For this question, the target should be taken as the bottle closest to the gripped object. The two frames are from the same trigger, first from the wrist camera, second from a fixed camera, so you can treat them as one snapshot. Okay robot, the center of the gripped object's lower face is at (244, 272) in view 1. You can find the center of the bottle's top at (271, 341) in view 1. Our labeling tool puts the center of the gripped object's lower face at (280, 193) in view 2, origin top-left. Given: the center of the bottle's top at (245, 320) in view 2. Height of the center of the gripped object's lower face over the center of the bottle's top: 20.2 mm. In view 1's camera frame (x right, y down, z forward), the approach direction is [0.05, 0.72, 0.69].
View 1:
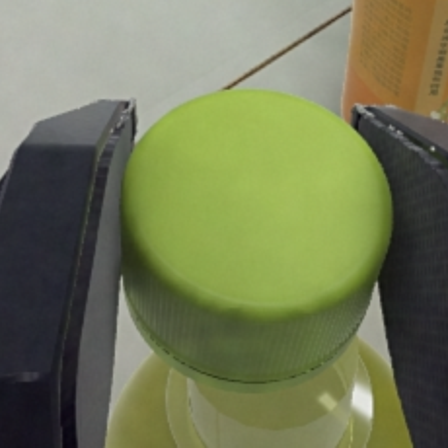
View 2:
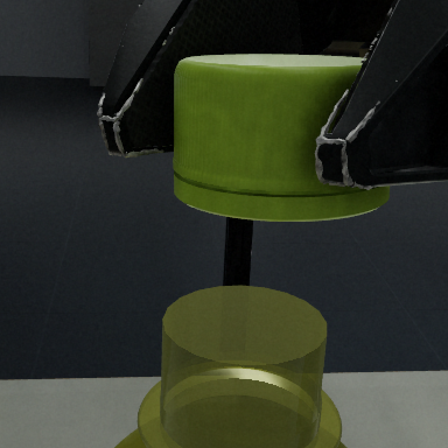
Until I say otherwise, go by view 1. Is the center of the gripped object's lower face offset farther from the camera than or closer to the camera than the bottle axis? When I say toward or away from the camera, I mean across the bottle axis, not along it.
Closer

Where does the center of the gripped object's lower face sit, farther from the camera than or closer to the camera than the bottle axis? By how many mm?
Closer, 1.7 mm

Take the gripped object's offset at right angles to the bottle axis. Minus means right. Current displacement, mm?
3.4 mm

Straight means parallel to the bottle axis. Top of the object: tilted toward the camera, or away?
Toward

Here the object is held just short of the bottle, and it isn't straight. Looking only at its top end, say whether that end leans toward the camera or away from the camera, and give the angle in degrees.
Toward the camera, 2°

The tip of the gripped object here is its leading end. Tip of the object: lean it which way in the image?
Right

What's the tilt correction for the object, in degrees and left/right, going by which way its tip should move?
5° right

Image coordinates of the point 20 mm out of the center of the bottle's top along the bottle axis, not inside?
(273, 262)

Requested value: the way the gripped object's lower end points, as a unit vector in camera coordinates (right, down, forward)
[-0.03, 0.69, 0.72]

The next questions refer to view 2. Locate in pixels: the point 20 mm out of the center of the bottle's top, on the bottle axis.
(253, 192)

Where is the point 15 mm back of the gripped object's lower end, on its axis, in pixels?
(283, 84)

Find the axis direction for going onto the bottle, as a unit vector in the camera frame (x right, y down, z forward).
[-0.06, 0.95, 0.32]

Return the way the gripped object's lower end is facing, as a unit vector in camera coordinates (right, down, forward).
[-0.01, 0.97, 0.24]

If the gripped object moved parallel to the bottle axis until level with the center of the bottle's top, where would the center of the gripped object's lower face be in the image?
(270, 324)

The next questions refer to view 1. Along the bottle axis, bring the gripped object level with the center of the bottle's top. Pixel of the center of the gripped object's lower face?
(246, 352)
